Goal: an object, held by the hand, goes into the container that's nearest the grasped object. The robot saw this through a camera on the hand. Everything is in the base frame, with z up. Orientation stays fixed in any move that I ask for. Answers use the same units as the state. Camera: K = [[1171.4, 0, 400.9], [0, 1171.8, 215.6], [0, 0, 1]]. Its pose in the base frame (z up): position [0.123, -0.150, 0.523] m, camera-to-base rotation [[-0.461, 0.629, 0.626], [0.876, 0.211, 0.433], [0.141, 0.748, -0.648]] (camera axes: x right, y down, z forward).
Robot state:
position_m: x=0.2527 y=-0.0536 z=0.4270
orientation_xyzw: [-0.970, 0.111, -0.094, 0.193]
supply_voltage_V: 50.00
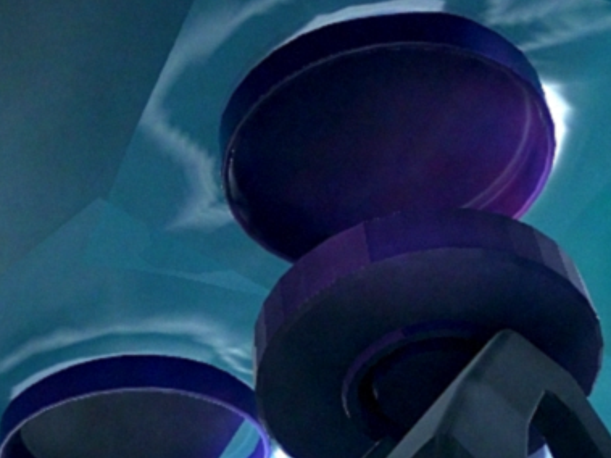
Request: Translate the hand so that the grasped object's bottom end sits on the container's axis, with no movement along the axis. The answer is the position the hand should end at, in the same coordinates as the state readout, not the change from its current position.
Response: x=0.2528 y=-0.0536 z=0.4270
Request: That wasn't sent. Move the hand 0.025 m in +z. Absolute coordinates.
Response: x=0.2527 y=-0.0536 z=0.4520
